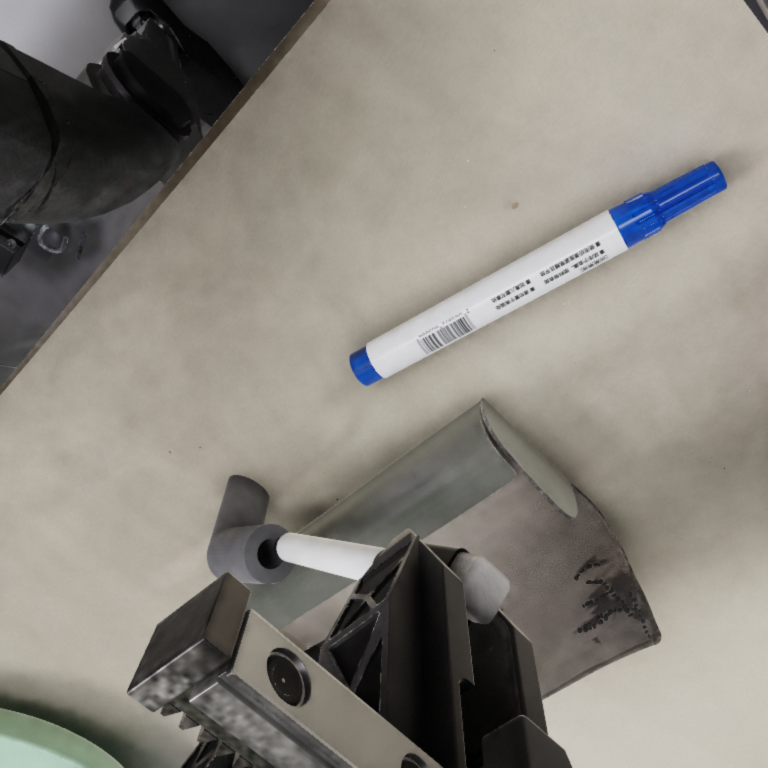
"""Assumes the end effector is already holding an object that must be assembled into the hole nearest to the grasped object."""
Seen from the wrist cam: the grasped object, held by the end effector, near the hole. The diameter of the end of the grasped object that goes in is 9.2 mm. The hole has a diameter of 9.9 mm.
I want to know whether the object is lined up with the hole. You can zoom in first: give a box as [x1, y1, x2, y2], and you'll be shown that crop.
[230, 500, 340, 610]
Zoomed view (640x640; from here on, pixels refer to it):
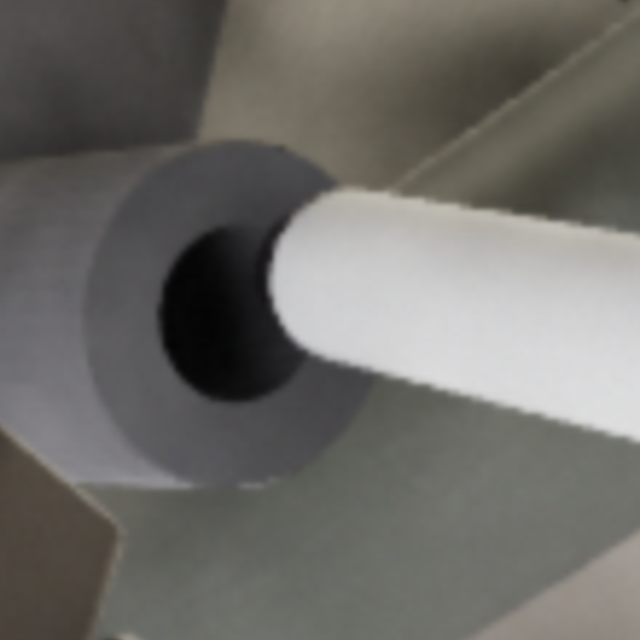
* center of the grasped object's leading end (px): [313, 266]
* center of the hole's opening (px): [239, 312]
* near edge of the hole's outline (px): [158, 316]
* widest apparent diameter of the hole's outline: 179 px
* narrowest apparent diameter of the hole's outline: 157 px
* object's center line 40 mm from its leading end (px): [609, 330]
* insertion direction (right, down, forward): [-0.56, 0.20, 0.80]
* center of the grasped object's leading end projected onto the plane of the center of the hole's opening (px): [291, 267]

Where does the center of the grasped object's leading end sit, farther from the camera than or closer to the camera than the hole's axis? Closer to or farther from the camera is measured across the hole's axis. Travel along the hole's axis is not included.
farther

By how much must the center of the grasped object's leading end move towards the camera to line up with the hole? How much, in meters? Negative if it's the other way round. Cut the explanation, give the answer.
0.003

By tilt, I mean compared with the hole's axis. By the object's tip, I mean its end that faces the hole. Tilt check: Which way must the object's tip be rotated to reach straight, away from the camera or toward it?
The tip must be rotated 6° toward the camera.

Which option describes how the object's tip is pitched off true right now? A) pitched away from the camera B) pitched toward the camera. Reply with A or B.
A
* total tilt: 8°
